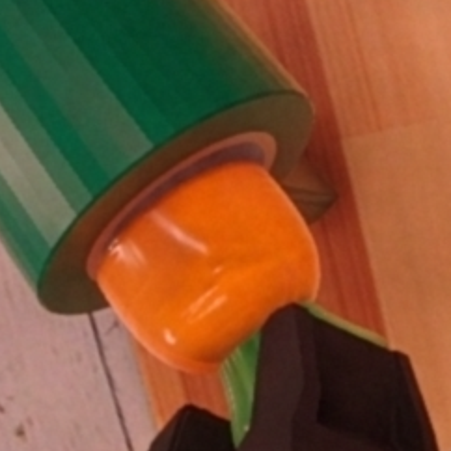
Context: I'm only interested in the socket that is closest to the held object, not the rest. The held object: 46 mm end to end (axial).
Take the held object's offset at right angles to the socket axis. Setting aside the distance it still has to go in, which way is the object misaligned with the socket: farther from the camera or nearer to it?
Nearer
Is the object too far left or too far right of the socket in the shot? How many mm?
Left, 2 mm
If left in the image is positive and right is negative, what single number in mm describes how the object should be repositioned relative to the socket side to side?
-2 mm
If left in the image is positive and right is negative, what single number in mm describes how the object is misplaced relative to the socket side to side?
+2 mm
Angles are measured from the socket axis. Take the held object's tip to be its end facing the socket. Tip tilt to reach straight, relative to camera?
3° toward the camera.
